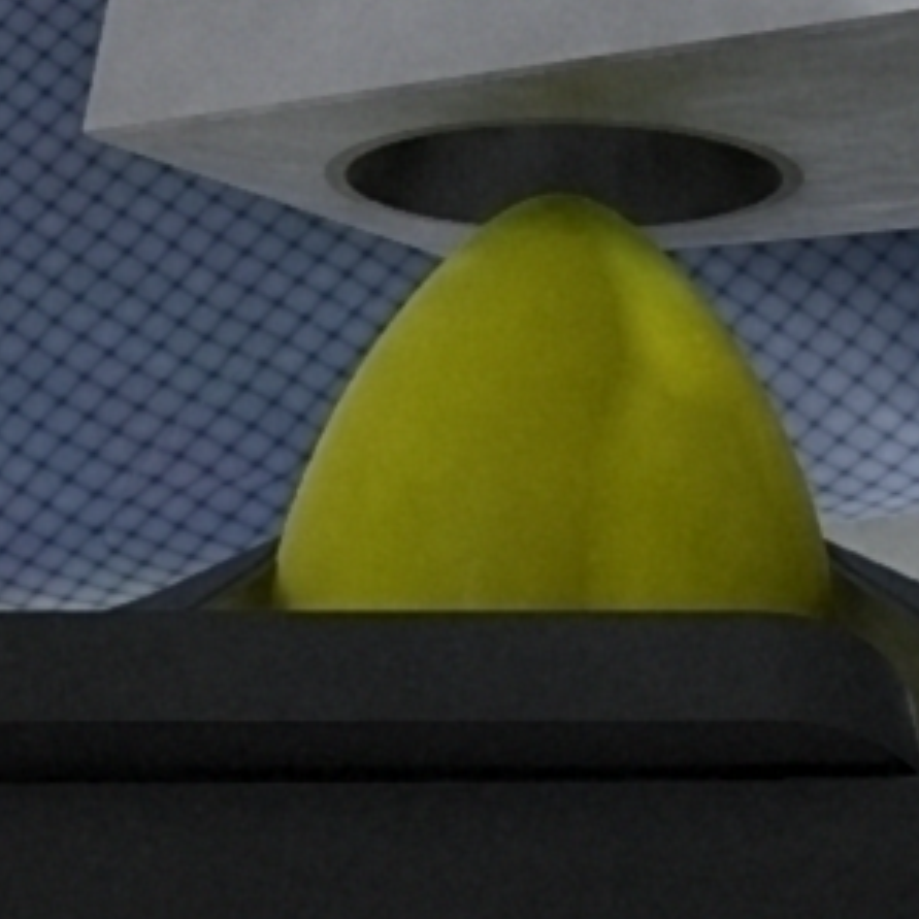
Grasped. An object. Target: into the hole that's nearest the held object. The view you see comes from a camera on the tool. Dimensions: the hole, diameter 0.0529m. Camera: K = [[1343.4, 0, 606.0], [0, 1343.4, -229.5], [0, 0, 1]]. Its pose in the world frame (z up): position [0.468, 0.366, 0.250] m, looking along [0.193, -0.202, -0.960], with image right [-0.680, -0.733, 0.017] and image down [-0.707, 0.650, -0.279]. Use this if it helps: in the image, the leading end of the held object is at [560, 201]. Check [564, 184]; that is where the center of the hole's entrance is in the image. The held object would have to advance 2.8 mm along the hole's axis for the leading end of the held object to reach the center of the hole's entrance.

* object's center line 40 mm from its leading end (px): [551, 593]
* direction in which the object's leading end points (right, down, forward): [0.00, -0.76, 0.64]
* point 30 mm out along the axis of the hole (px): [559, 461]
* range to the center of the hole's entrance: 17.1 cm
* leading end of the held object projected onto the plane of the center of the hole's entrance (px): [561, 177]
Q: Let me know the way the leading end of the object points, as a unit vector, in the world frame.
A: [0.66, -0.63, -0.40]
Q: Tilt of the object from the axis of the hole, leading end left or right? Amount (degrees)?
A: 0 deg
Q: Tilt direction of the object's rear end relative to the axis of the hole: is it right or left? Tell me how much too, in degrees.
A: 0 deg
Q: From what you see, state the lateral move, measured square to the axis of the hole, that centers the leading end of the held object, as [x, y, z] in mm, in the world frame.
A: [-0.9, 0.3, -3.5]
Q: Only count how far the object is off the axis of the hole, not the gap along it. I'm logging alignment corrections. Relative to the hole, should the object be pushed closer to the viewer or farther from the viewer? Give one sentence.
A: It should be pushed farther from the viewer.
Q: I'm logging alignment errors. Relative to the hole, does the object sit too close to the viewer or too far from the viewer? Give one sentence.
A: It sits too close to the viewer.
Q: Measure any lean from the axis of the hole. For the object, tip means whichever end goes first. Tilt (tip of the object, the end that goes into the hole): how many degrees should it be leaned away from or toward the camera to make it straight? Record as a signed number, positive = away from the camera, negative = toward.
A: -10°
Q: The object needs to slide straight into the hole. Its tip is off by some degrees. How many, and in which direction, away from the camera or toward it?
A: 10 degrees, away from the camera.
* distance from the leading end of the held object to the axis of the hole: 4 mm
